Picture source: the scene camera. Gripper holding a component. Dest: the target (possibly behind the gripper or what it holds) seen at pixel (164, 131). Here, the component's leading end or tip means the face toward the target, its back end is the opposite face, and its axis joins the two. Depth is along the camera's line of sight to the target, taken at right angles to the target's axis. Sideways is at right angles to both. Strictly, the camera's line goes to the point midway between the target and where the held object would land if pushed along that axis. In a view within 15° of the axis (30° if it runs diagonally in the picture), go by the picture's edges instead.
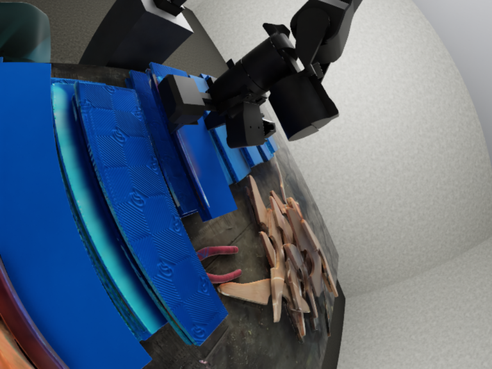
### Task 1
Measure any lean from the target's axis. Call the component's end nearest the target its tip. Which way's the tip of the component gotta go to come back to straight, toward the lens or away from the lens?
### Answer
Toward
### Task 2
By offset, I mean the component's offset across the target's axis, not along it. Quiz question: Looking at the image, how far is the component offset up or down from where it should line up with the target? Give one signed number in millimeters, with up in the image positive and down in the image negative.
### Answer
-27.6 mm
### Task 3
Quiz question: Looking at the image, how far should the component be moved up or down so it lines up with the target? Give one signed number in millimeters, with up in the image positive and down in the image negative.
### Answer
+27.6 mm
